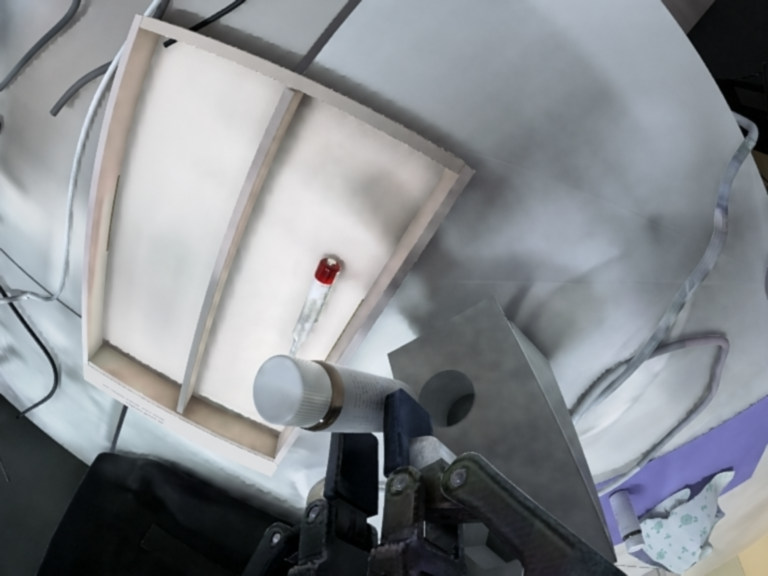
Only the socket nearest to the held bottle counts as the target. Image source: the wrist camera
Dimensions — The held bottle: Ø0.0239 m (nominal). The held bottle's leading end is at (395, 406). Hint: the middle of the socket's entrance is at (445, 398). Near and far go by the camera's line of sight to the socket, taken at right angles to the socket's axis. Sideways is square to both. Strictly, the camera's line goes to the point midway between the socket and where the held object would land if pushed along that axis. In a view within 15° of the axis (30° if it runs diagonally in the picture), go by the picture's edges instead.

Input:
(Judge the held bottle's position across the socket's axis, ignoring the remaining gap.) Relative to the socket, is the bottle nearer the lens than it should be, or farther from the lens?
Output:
Farther
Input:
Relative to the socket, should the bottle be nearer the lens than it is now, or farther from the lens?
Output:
Nearer
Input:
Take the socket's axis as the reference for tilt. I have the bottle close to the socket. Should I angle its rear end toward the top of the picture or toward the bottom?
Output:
Top
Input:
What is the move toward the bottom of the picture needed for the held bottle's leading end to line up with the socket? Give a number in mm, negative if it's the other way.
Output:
-16.5
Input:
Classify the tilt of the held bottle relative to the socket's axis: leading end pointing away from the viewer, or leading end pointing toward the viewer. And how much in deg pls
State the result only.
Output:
Away, 11 degrees
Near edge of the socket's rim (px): (468, 412)
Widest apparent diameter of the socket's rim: 61 px
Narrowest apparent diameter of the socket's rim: 52 px
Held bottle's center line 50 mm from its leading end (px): (329, 397)
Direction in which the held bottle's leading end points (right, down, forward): [0.48, 0.31, 0.82]
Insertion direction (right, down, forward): [0.51, 0.53, 0.67]
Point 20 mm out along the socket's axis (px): (427, 383)
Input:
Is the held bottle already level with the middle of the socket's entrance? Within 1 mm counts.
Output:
No
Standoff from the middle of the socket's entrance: 17.0 mm
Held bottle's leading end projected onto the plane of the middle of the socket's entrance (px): (412, 416)
